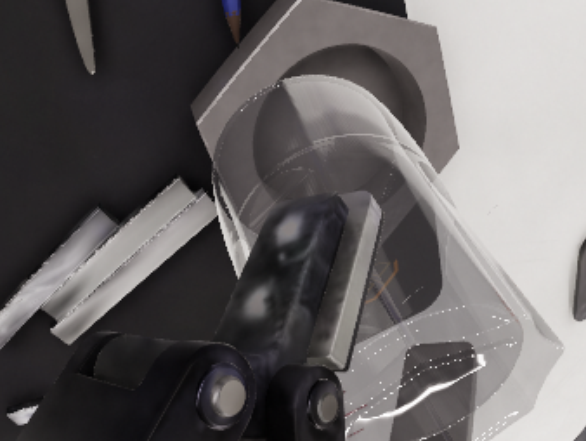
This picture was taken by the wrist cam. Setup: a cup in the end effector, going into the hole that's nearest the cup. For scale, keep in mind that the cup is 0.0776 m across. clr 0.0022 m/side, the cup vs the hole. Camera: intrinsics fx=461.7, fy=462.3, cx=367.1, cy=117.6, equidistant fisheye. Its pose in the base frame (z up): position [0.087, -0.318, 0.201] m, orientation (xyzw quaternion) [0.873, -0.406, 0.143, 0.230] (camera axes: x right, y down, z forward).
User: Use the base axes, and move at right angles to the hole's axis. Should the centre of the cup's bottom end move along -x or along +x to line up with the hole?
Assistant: +x
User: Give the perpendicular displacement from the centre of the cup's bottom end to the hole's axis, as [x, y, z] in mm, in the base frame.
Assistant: [18.6, -10.6, 0.0]
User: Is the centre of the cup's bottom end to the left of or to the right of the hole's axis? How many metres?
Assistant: left, 0.0206 m
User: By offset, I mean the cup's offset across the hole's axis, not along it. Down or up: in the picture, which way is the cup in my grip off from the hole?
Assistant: down
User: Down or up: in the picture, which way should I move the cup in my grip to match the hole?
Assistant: up
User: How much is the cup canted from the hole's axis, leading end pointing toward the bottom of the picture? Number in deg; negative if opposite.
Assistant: -3
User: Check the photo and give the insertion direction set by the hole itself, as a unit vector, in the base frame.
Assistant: [0.00, 0.00, -1.00]
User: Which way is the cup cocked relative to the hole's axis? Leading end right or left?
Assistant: right
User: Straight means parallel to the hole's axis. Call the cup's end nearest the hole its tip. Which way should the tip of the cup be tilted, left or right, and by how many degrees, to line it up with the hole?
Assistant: Left, 7 degrees
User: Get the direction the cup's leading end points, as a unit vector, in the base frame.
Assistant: [0.12, -0.05, -0.99]
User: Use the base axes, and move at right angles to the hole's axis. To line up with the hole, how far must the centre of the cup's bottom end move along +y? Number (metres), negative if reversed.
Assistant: -0.0106
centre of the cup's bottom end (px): (308, 167)
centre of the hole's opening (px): (346, 138)
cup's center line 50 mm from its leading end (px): (344, 238)
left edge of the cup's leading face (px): (212, 179)
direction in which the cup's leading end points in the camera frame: [-0.33, -0.35, 0.88]
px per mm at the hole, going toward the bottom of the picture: 2.2
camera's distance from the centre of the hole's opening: 19.9 cm
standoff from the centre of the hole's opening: 0.0096 m
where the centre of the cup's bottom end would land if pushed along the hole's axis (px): (301, 159)
